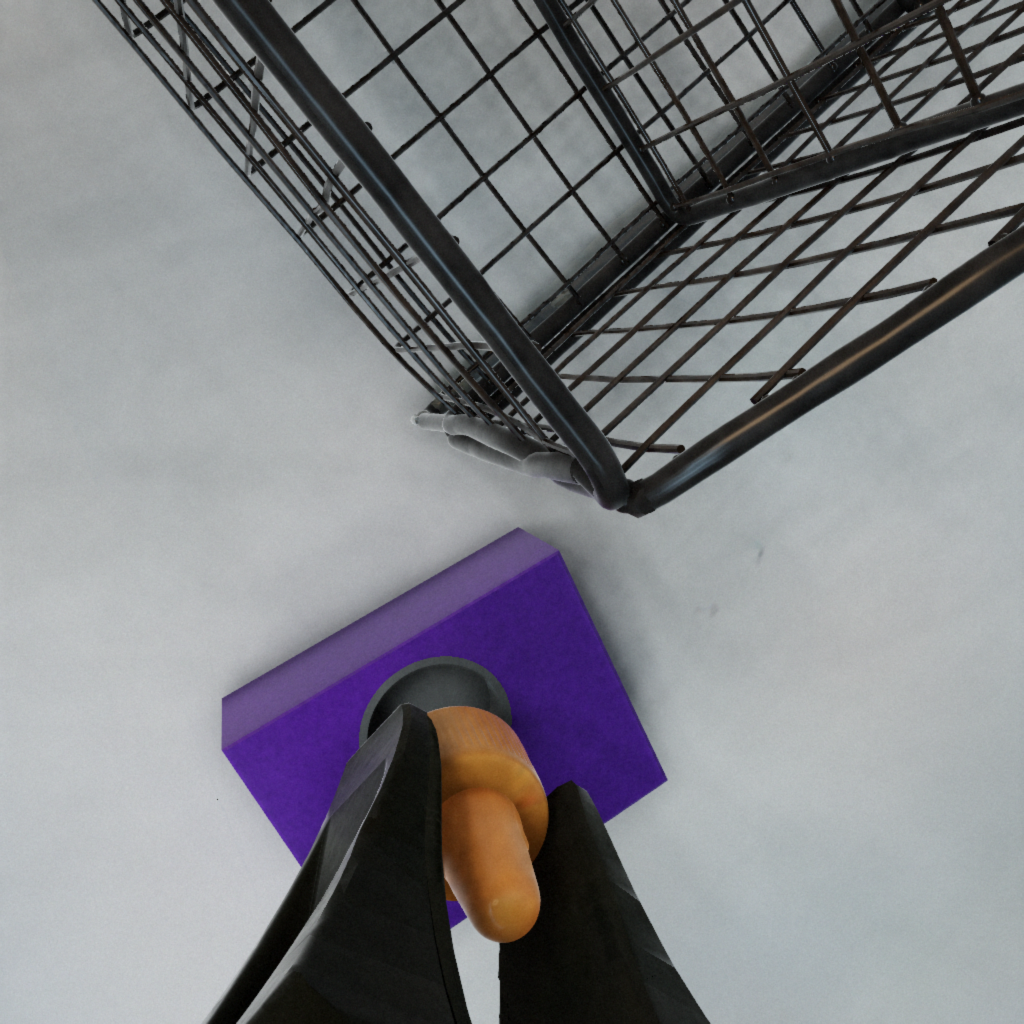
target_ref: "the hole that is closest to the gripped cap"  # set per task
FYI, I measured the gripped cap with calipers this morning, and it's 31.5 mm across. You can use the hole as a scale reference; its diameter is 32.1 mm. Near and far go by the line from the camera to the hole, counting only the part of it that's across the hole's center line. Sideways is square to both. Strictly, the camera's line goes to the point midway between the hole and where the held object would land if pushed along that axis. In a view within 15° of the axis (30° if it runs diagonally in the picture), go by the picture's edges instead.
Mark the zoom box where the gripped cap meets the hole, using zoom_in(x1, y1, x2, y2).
zoom_in(210, 550, 640, 980)
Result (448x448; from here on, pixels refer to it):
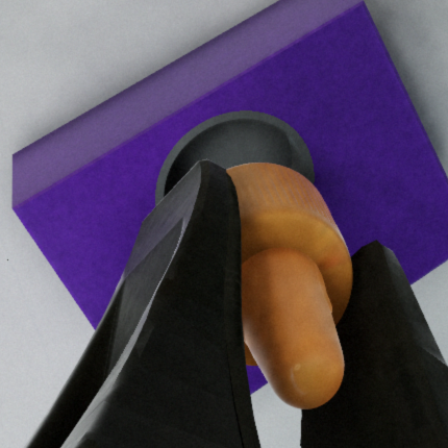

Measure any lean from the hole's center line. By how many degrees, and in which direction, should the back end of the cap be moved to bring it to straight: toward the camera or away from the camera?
1.5°, away from the camera

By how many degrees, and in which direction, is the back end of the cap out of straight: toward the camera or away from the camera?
1.5°, toward the camera

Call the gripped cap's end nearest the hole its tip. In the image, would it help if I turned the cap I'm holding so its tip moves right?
No

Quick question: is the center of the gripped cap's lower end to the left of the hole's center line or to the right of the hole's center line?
Left
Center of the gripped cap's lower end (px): [251, 236]
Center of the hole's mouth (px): [237, 188]
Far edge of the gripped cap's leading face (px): [285, 297]
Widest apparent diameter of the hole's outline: 150 px
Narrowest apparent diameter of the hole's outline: 130 px
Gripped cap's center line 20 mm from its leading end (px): [274, 291]
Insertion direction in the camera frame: [-0.32, -0.17, 0.93]
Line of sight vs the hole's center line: 28.4°
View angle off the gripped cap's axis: 30.1°
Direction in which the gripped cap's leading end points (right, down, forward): [-0.27, -0.17, 0.95]
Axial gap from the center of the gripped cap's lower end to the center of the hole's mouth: 0.0209 m
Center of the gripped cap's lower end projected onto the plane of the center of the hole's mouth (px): [226, 191]
